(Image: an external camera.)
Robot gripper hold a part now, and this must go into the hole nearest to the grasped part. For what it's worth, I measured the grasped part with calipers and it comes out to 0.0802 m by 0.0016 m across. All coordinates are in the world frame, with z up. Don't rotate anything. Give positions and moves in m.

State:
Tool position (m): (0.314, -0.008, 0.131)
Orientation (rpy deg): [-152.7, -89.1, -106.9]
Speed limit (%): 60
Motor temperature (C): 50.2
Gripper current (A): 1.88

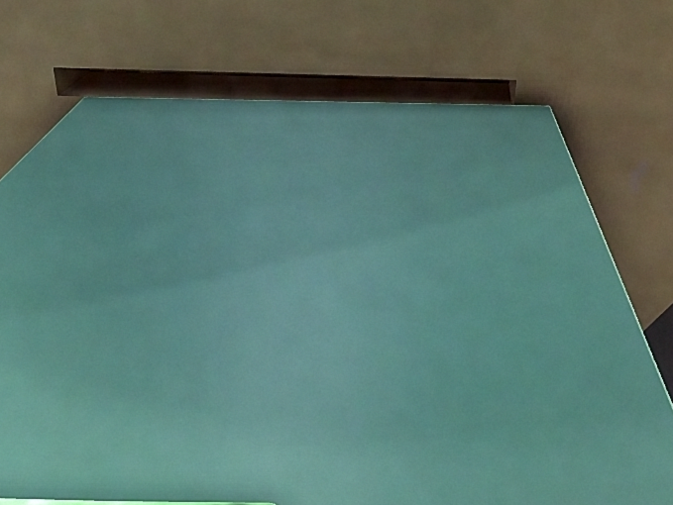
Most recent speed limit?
60%
